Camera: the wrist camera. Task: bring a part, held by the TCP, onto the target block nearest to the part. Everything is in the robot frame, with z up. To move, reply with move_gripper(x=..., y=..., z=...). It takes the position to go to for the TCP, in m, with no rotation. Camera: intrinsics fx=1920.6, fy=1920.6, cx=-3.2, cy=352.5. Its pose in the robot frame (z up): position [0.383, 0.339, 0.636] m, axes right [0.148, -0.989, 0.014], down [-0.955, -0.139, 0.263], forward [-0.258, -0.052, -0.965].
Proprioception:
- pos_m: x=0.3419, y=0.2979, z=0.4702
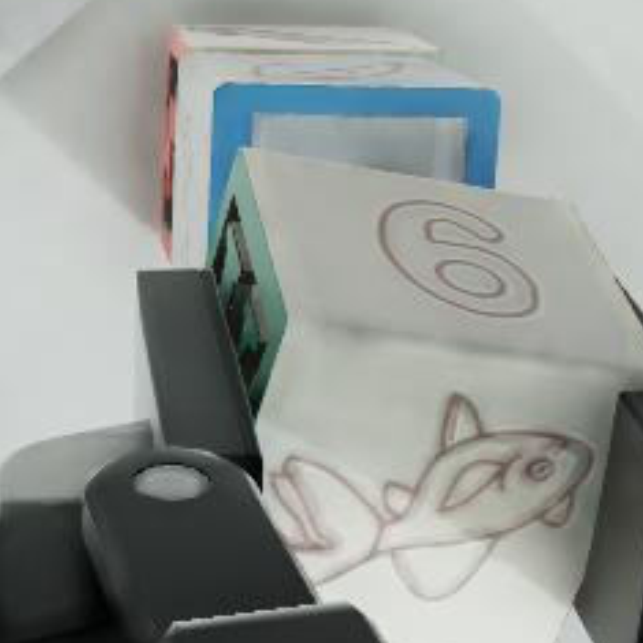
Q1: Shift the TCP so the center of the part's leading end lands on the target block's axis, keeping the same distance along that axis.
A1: move_gripper(x=0.3452, y=0.2940, z=0.4702)
